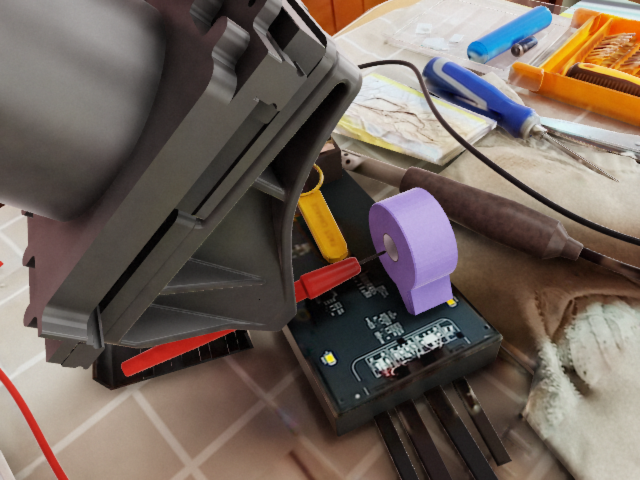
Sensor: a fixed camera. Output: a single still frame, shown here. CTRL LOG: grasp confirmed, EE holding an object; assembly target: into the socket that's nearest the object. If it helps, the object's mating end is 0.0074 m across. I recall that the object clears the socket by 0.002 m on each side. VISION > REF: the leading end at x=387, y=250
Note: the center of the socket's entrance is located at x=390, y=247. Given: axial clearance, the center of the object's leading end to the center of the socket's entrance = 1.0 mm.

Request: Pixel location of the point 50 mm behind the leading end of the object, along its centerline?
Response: x=273, y=302
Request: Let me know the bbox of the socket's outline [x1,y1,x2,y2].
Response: [383, 234, 397, 260]
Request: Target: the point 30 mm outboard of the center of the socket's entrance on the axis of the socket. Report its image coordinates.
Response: x=322, y=275
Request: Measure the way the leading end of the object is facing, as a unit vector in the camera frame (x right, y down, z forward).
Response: [0.91, -0.41, 0.08]
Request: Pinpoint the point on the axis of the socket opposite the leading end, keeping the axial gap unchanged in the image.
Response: x=388, y=248
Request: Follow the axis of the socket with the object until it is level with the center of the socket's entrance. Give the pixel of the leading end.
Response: x=389, y=249
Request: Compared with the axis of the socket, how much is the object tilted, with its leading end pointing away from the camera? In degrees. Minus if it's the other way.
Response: -9
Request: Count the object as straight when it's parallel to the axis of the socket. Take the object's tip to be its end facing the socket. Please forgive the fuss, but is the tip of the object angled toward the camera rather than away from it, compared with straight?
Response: Yes
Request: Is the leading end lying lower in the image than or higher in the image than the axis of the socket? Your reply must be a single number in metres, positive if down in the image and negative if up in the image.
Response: 0.0006
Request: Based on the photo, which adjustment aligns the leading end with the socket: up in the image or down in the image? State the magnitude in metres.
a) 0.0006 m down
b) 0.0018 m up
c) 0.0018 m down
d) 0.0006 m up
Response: d
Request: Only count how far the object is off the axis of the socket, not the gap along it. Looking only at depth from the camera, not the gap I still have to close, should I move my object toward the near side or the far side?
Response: Toward the near side.
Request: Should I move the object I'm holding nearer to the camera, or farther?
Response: I should move it nearer.
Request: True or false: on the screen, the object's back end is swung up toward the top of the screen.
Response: False
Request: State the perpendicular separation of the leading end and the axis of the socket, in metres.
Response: 0.0019 m
